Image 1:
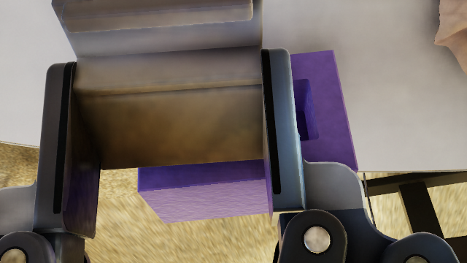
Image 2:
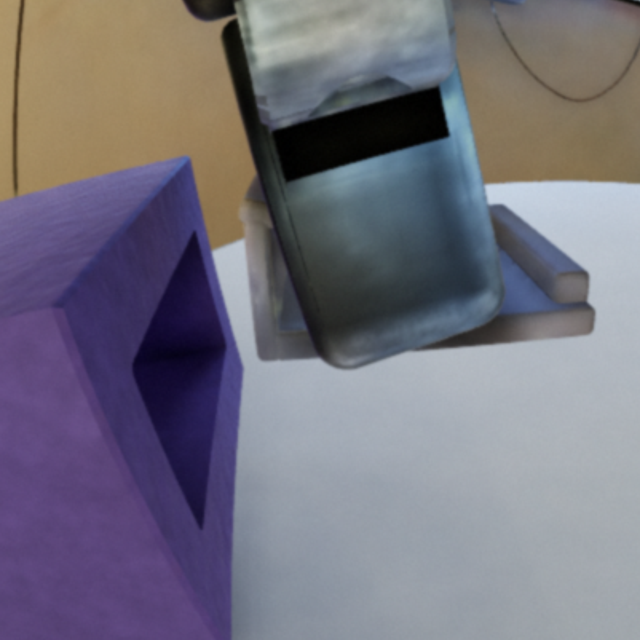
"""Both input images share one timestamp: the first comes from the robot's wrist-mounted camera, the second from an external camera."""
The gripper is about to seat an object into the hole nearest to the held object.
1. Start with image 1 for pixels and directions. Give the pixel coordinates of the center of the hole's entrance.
[240, 115]
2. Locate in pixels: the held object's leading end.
[183, 134]
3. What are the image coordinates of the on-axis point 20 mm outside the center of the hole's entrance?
[236, 80]
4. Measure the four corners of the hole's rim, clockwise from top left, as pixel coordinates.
[167, 93], [308, 78], [319, 139], [168, 154]
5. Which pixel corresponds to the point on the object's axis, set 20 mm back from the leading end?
[172, 88]
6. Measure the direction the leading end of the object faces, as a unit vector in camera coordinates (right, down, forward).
[0.04, 0.54, 0.84]
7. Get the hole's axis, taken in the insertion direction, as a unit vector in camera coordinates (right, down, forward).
[0.07, 0.42, 0.91]
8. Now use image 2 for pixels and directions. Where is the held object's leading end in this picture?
[260, 232]
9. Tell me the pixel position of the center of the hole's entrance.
[192, 353]
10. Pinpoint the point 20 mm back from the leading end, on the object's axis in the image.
[397, 225]
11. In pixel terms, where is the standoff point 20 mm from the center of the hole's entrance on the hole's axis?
[345, 322]
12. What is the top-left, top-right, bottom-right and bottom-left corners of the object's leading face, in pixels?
[267, 144], [274, 252], [253, 365], [236, 199]
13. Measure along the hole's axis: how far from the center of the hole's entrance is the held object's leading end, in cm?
1.05 cm
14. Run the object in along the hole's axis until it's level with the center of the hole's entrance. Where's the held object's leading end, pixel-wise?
[190, 247]
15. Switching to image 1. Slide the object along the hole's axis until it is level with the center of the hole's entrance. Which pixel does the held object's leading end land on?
[189, 149]
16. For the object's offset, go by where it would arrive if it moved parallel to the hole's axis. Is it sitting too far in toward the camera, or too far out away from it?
Too far in toward the camera
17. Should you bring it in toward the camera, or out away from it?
Out away from it
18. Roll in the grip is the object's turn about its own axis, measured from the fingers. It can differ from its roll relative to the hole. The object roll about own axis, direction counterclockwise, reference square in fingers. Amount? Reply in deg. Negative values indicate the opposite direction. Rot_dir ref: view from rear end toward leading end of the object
1
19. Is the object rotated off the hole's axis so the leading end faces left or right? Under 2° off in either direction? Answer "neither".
Left
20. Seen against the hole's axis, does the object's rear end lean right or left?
Right
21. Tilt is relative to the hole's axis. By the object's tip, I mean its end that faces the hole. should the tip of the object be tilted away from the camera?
yes
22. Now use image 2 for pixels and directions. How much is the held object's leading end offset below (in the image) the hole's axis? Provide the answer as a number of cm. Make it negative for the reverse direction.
-1.40
